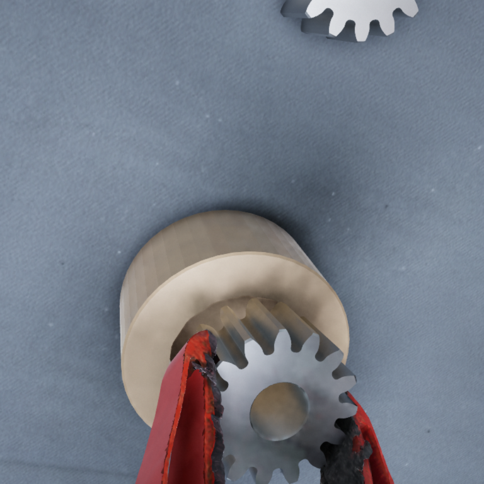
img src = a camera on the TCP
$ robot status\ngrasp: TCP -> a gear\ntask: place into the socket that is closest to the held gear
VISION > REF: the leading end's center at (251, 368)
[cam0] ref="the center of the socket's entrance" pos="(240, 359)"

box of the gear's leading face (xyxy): [179, 298, 319, 435]
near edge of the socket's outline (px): (218, 301)
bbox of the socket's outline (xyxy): [169, 295, 307, 417]
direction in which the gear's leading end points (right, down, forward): [-0.26, -0.21, 0.94]
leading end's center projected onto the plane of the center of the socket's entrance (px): (244, 349)
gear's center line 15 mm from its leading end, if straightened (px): (264, 401)

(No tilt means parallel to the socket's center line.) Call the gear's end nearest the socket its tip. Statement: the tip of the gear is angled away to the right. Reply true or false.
false

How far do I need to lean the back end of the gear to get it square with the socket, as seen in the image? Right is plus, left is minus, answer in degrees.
-6°

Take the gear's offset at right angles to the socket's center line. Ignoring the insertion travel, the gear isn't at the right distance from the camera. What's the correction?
Move it farther from the camera.

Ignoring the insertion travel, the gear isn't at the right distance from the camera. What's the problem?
It's too close to the camera.

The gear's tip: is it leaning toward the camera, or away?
away
